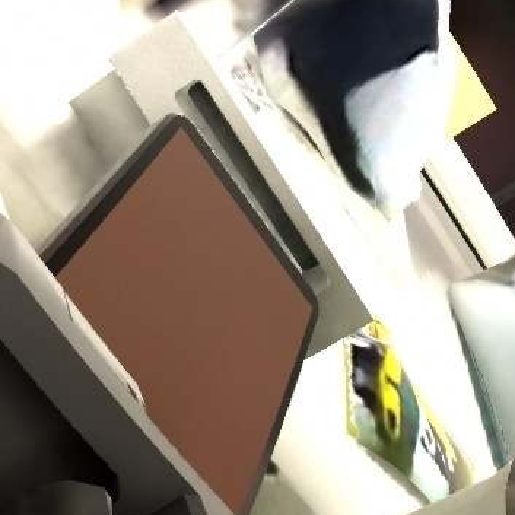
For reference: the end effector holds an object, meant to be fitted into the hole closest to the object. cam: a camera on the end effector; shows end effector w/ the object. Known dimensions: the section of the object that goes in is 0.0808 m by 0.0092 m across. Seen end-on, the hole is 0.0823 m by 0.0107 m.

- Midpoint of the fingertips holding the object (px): (85, 497)
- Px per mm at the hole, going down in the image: 3.0
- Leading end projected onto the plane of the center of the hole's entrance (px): (248, 204)
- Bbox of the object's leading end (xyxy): [165, 111, 319, 304]
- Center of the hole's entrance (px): (253, 191)
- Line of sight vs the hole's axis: 11.4 degrees
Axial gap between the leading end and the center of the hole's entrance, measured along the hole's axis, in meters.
Unclear from nearly end-on: about 0.0010 to 0.0250 m. A side view would settle it.
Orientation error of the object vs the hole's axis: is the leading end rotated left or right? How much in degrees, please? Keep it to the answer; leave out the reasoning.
Right, 11.8 degrees
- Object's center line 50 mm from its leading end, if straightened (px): (231, 260)
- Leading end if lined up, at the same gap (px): (251, 200)
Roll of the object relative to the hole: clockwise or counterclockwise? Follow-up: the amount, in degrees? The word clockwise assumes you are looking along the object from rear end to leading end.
Clockwise, 0.7 degrees
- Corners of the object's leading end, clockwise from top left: (165, 124), (187, 111), (319, 295), (296, 304)
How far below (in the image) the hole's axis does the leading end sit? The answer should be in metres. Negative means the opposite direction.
0.0044
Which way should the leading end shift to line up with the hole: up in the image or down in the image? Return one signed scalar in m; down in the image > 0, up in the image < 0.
-0.0044
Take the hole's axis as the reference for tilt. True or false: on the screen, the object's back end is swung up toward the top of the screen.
False
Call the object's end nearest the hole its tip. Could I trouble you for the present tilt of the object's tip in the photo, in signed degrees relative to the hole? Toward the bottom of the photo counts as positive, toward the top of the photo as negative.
-19.5°
